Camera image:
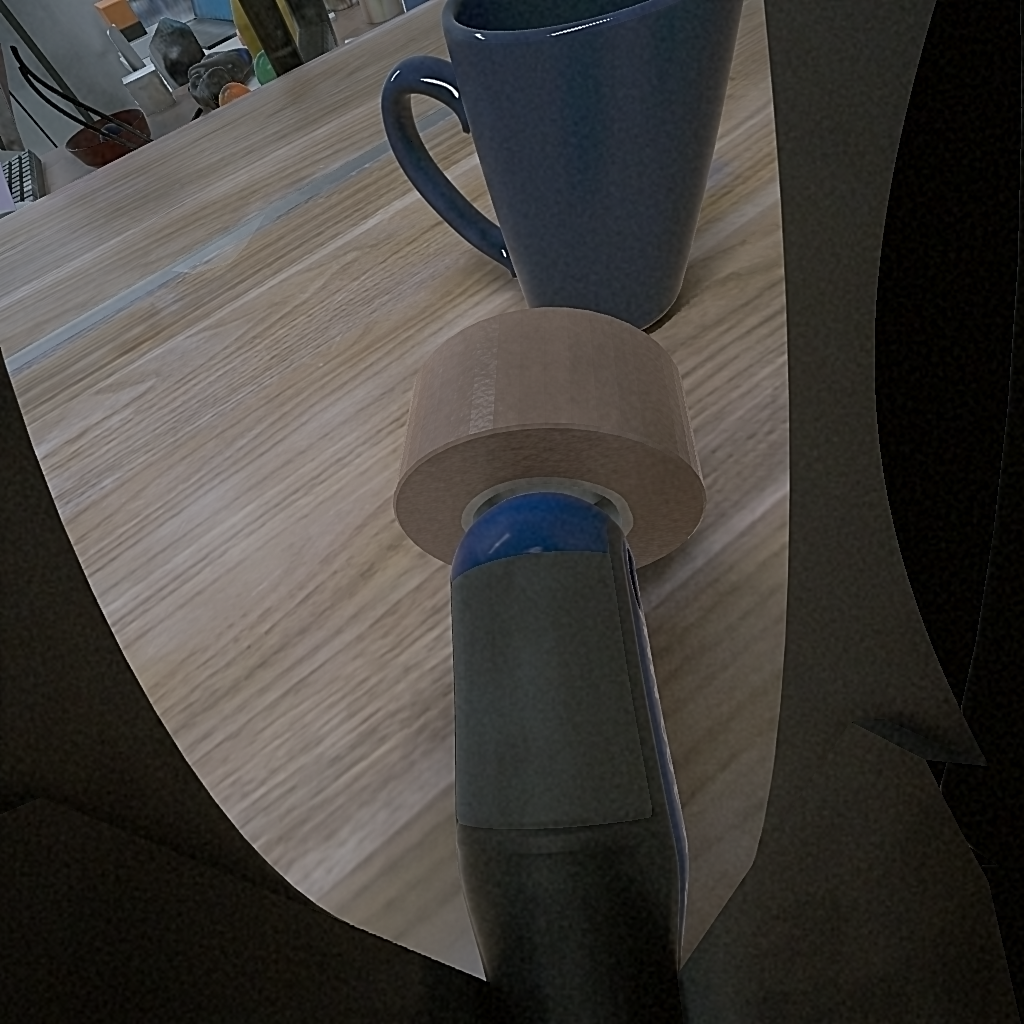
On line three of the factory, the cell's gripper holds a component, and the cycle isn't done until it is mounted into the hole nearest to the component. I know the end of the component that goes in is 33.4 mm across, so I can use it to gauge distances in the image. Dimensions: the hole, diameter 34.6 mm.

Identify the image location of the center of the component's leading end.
(534, 504)

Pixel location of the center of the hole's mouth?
(546, 525)

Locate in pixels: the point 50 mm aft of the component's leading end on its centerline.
(565, 793)

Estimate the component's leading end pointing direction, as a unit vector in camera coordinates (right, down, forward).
[-0.07, -0.90, 0.42]

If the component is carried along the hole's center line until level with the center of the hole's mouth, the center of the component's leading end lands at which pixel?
(534, 482)

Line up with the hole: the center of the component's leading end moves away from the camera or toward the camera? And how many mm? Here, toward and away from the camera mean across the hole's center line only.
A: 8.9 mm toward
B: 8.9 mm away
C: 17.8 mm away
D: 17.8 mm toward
C

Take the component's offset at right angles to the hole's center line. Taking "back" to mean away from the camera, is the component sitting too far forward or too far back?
too far forward

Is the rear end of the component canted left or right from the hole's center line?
Right

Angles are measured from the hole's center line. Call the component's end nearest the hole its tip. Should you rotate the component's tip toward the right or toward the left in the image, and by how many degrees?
Toward the right, 6°

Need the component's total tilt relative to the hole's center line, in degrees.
8 degrees
